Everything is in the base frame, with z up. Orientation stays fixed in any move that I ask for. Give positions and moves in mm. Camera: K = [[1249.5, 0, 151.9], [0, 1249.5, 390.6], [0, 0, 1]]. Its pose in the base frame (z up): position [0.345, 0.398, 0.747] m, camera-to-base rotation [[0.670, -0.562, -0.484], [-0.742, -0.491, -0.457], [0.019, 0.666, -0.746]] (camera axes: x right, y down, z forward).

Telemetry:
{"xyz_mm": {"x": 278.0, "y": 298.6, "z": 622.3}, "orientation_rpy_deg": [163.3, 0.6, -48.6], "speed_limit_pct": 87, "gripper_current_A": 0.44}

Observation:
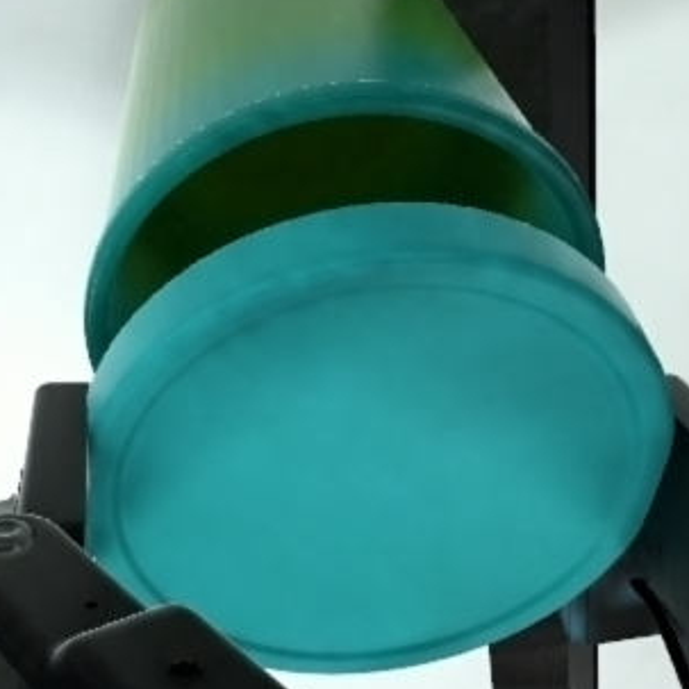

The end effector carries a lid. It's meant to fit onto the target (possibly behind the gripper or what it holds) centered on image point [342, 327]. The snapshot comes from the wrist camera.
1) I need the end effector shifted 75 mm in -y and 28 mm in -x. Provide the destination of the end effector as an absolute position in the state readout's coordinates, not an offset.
{"x": 250.0, "y": 223.6, "z": 622.3}
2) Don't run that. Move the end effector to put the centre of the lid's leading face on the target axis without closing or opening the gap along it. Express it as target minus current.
{"x": 6.4, "y": 8.5, "z": 0.0}
